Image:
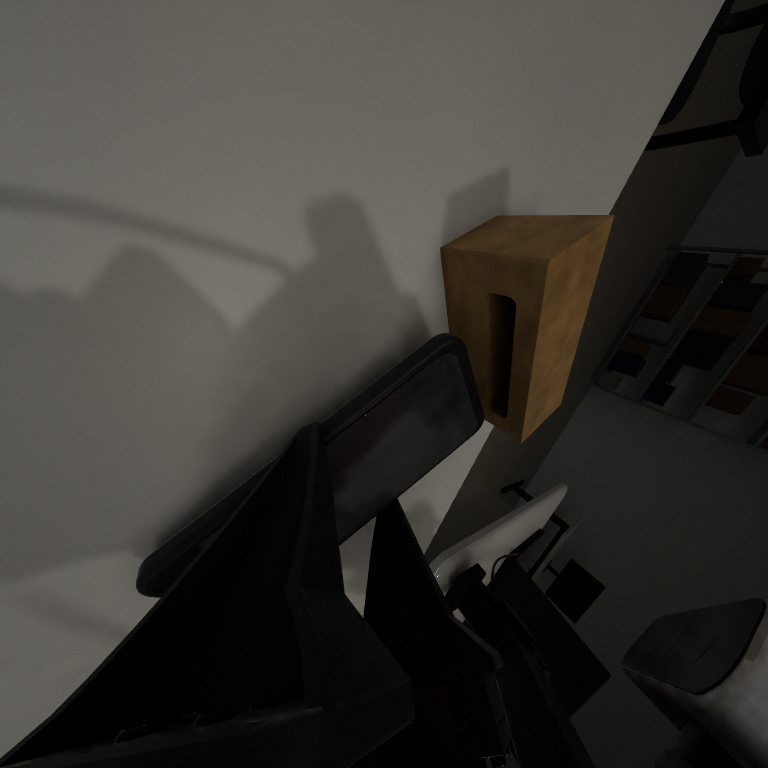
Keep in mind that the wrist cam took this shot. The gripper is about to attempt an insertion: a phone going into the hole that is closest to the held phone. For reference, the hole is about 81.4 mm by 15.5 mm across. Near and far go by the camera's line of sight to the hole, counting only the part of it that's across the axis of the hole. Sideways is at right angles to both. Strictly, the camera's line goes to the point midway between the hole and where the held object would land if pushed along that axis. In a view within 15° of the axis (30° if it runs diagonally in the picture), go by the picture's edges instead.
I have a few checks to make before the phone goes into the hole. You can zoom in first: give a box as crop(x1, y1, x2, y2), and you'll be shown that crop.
crop(210, 260, 560, 610)
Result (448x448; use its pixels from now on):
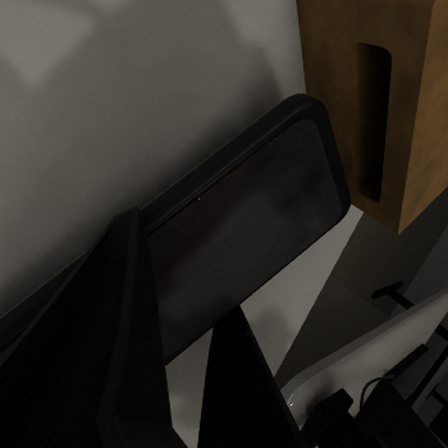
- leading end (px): (335,154)
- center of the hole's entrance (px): (368,135)
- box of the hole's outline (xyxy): [352, 40, 392, 205]
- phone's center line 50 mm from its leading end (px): (239,232)
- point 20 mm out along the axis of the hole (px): (336,161)
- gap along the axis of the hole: 17.7 mm
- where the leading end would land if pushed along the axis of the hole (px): (364,131)

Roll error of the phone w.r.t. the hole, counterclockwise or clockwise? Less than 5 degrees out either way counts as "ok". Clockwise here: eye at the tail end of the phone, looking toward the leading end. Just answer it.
ok

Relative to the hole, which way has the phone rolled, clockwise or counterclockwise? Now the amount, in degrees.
counterclockwise, 1 degree

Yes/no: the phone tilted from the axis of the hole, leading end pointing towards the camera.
yes

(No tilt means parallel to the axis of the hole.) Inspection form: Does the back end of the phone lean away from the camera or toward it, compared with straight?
The back end leans 12° away from the camera.
